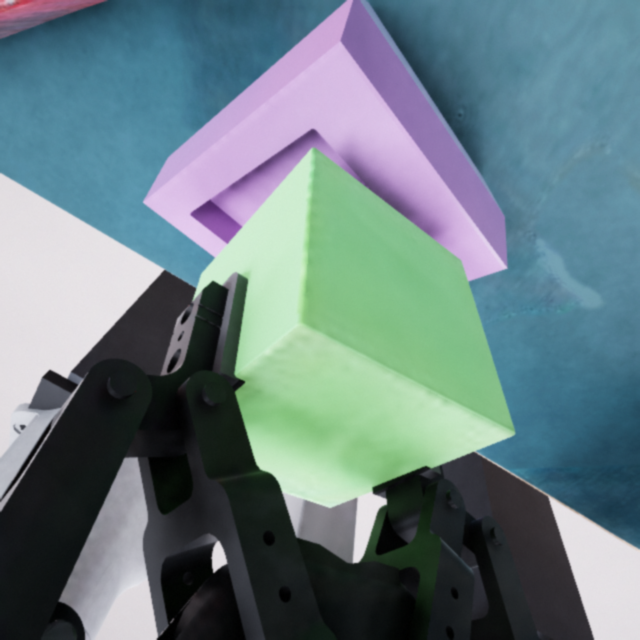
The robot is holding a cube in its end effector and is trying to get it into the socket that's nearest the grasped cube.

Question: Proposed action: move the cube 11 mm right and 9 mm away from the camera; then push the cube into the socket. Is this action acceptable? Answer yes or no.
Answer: No. That move goes the wrong way. Tilt the cube's back end 6.1° left and 9.6° away from the camera, pivoting on its leading end. Twist it 10.3° clockwise, as seen from its back end. Shift the cube 11 mm left and 9 mm away from the camera. Then slide it straight in.
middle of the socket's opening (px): (307, 233)
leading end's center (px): (327, 267)
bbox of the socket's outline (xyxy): [189, 125, 429, 303]
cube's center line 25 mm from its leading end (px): (325, 316)
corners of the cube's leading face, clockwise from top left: (314, 142), (462, 260), (336, 349), (200, 273)
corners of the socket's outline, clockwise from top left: (189, 213), (316, 125), (429, 254), (302, 303)
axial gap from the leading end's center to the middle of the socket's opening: 22 mm
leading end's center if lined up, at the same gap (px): (296, 274)
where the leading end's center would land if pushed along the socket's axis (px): (336, 225)
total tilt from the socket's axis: 11.3°
